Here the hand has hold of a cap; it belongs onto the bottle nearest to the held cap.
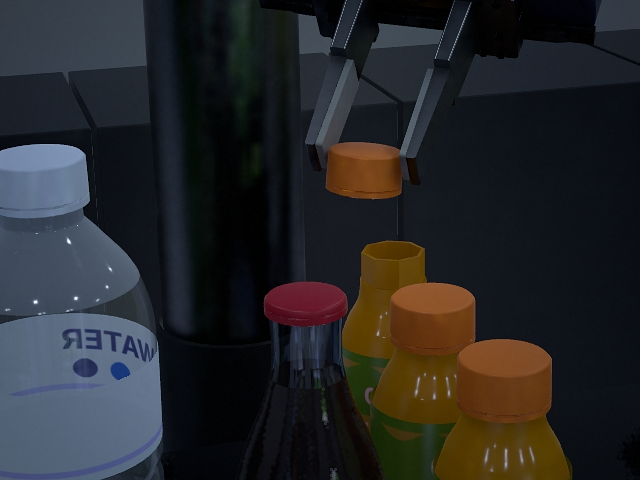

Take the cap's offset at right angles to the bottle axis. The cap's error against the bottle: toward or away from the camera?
Away
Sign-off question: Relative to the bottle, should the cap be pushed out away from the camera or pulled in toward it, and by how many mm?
In toward the camera, 16 mm
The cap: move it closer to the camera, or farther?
Closer
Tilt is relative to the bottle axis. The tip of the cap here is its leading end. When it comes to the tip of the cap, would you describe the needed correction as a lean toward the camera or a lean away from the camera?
Away
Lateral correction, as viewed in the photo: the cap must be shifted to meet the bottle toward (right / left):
Right
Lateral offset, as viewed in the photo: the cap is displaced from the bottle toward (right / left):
Left
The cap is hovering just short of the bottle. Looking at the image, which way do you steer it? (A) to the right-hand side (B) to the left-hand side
A
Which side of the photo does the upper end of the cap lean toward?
The right.
